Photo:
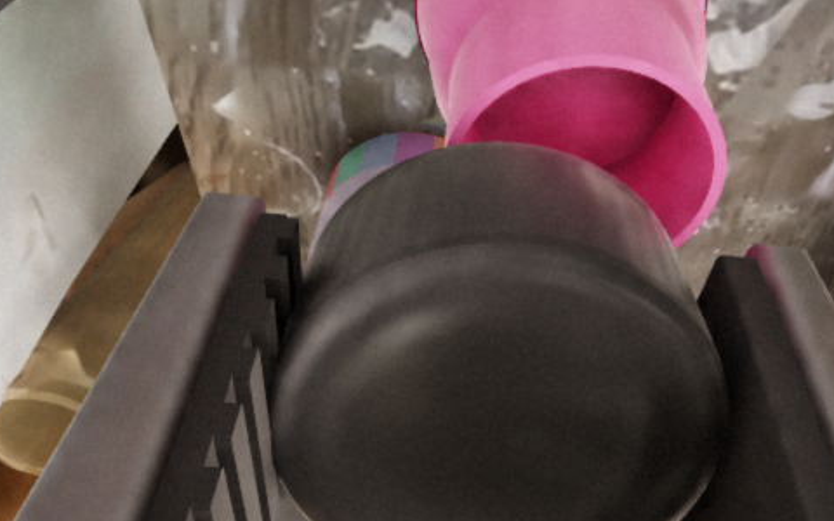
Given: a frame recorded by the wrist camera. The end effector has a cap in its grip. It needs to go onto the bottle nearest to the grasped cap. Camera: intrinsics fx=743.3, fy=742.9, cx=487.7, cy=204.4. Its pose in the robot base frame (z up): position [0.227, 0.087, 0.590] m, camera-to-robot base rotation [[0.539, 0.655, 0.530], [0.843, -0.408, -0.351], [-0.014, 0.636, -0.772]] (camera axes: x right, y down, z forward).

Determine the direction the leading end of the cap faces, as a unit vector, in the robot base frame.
[0.16, -0.13, -0.98]
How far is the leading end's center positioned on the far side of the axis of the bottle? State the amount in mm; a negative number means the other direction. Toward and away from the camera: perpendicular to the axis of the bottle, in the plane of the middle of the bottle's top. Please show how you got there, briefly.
Leading end at x=493, y=312, bottle at x=582, y=180
Gap along the axis ≈ 10.6 mm
Pushed straight on, it lands at x=494, y=237
Its miss has a component of 51.7 px to the far side
Scale that way ≈ 7.46 px/mm
Offset = 51.7 / 7.46 = 6.9 mm
Final answer: 6.9
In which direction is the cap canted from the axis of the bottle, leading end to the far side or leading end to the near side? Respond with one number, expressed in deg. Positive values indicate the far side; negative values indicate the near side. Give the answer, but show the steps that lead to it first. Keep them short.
If it were straight, the cap would be seen about 48° from end-on
It's seen about 36° from end-on
Its back end leans 48 - 36 = 12° to the near side, so its leading end points to the far side
Final answer: 12
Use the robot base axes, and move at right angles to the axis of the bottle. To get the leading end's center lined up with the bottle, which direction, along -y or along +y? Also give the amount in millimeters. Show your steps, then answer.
Move right ≈ 9.4 mm, along [0.46, 0.89, 0.00]
Move to the far side ≈ -6.9 mm, along [0.89, -0.46, 0.00]
y: 9.4 × 0.89 + -6.9 × -0.46 = 11.5 mm
Final answer: +y, 11.5 mm
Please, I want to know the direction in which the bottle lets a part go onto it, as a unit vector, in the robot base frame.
[0.00, 0.00, -1.00]
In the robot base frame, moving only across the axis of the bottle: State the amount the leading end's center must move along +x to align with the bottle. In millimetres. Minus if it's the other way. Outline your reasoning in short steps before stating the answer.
Move right ≈ 9.4 mm, along [0.46, 0.89, 0.00]
Move to the far side ≈ -6.9 mm, along [0.89, -0.46, 0.00]
x: 9.4 × 0.46 + -6.9 × 0.89 = -1.8 mm
Final answer: -1.8
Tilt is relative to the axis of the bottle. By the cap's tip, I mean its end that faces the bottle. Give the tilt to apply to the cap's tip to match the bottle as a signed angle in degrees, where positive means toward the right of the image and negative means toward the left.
+2°
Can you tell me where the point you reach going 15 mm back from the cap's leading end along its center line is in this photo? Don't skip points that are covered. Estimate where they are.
x=497, y=427
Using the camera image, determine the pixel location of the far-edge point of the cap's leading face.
x=508, y=448
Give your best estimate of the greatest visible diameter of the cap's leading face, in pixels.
376 px
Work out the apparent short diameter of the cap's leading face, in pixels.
309 px
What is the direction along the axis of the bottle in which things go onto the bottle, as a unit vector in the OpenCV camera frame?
[0.01, -0.64, 0.77]
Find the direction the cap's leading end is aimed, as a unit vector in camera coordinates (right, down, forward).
[-0.01, -0.46, 0.89]
